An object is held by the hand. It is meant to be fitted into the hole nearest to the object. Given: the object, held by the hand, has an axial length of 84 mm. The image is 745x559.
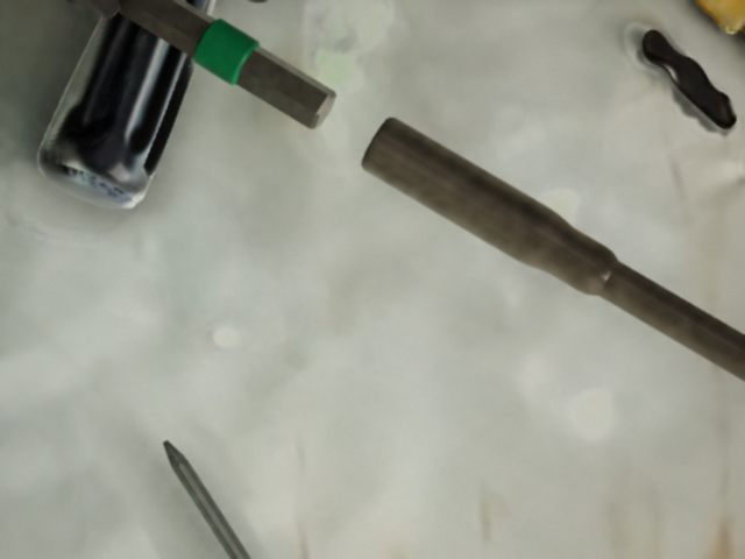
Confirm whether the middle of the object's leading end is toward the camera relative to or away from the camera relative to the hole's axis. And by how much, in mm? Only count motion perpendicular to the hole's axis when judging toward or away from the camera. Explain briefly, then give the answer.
Leading end at x=325, y=112, hole at x=375, y=142
Gap along the axis ≈ 10.8 mm
Pushed straight in, it lands at x=372, y=139
Its miss has a component of 4.4 px toward the camera
Scale that way ≈ 0.8 px/mm
Offset = 4.4 / 0.8 = 5.5 mm
Answer: Toward, 5.5 mm
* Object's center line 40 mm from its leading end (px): x=157, y=10
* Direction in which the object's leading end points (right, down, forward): [0.85, 0.52, -0.12]
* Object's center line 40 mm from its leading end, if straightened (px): x=156, y=13
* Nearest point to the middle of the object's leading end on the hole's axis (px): x=330, y=115
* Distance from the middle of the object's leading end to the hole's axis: 5.6 mm
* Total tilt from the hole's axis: 1 degree
